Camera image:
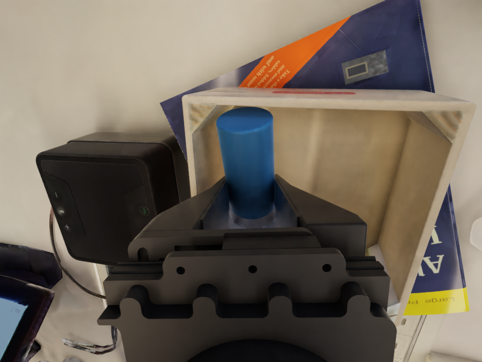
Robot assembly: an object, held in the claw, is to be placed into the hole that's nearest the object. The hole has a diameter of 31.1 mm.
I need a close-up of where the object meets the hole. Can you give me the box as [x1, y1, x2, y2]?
[170, 110, 350, 290]
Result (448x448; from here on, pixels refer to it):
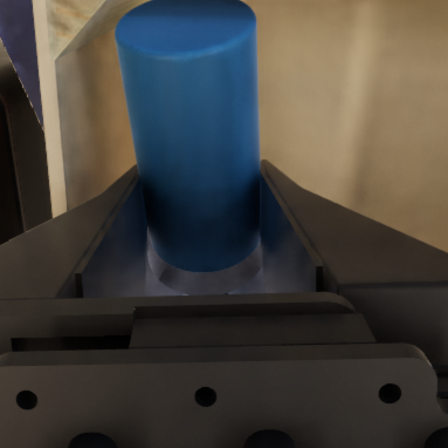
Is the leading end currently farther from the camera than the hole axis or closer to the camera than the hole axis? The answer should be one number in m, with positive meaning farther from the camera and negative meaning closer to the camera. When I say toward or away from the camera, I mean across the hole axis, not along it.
0.003
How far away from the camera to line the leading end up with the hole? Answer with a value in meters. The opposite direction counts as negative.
-0.003
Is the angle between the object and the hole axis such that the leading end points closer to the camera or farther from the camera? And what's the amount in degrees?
3.7° closer
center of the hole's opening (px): [206, 248]
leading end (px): [206, 233]
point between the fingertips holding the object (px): [205, 185]
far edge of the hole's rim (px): [202, 206]
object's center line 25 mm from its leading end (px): [198, 157]
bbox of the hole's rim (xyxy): [147, 206, 266, 296]
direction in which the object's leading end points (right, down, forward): [0.10, 0.78, 0.62]
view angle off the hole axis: 41.7°
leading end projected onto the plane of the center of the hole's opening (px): [206, 239]
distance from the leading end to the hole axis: 0.003 m
